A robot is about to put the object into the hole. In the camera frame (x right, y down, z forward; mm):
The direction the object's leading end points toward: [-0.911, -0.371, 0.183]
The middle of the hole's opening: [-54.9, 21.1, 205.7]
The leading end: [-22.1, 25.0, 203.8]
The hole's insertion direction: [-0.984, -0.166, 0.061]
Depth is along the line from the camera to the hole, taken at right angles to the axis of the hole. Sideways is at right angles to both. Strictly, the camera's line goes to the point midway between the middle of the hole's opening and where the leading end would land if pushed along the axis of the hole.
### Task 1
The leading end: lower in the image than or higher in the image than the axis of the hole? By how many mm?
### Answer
higher, 1.6 mm
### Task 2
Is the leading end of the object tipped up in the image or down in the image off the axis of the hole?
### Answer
up
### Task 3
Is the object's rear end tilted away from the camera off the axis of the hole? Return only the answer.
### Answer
no
